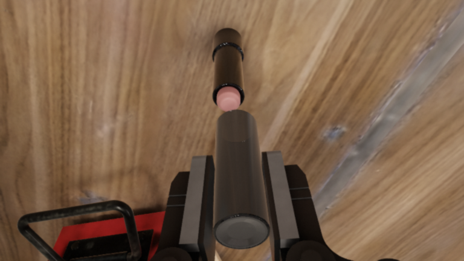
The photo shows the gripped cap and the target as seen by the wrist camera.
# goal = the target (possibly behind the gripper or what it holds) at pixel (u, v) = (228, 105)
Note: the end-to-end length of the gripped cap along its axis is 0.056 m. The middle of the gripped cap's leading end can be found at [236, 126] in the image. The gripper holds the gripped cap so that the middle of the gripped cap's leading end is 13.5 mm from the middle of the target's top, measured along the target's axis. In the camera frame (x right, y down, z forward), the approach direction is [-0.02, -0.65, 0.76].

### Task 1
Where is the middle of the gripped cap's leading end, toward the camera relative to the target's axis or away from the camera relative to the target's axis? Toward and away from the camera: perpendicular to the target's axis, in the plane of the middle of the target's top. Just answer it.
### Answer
away
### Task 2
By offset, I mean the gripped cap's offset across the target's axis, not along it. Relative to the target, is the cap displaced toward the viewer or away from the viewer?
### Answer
Away from the viewer
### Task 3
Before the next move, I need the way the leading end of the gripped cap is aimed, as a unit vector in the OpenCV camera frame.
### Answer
[-0.02, -0.60, 0.80]
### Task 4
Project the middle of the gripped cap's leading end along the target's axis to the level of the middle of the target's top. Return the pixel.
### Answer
[235, 108]
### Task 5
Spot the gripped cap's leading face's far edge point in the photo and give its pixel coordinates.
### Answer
[236, 142]
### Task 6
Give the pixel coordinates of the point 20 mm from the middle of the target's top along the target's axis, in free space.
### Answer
[229, 132]
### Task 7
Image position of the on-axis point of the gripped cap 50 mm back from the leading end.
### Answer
[240, 217]
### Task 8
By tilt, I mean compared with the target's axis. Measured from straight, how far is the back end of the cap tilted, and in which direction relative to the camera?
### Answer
4°, toward the camera
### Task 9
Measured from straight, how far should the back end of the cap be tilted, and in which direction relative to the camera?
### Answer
4°, away from the camera
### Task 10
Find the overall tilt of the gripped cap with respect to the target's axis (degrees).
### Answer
4°
